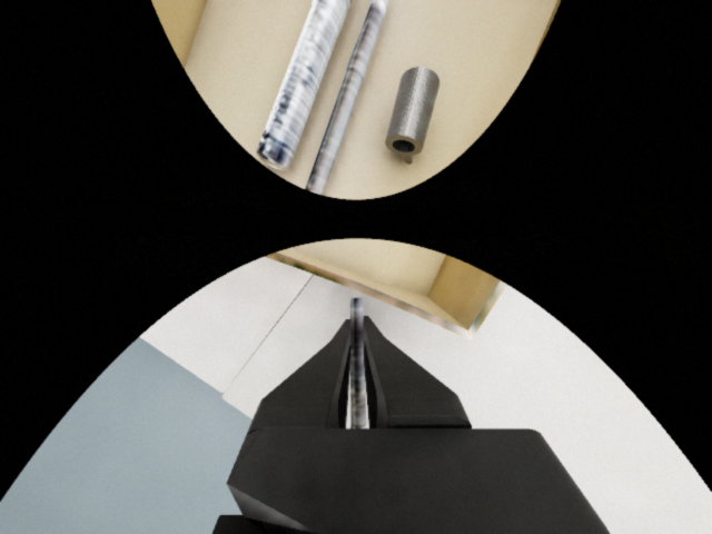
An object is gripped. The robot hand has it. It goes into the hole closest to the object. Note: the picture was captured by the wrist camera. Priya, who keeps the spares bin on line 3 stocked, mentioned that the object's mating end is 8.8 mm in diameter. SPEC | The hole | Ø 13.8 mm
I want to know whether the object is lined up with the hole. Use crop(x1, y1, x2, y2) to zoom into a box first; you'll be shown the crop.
crop(220, 50, 580, 410)
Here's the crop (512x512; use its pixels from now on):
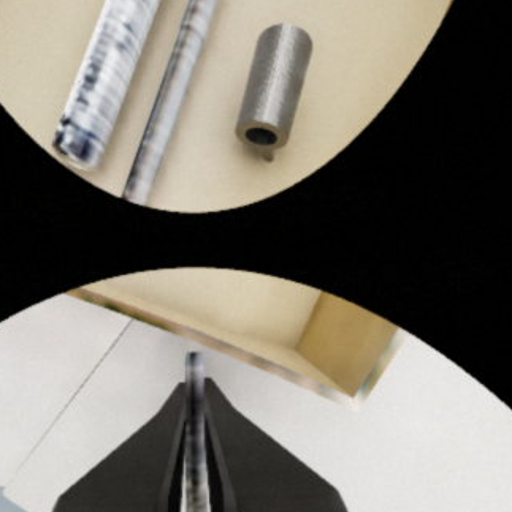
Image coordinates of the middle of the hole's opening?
(261, 136)
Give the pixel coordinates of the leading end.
(194, 351)
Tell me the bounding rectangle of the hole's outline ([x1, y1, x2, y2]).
[244, 127, 277, 145]
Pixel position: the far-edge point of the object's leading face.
(194, 350)
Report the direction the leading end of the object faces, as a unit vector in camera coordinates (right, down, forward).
[-0.02, -1.00, -0.02]
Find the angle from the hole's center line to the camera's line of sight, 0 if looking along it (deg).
64.2°
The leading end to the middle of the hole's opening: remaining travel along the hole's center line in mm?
95.9 mm
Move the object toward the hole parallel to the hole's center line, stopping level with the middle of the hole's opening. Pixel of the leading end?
(252, 124)
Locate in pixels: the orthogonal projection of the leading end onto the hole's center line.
(205, 350)
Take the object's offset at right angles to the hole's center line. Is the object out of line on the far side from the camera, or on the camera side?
On the camera side, 7.7 mm.
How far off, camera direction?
7.7 mm too close to the camera.
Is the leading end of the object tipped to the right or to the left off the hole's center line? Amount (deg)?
Left, 15.3°
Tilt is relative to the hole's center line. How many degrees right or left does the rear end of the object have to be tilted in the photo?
15.3° left.
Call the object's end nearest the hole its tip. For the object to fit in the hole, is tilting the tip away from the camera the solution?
No
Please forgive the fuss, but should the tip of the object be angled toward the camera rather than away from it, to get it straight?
Yes
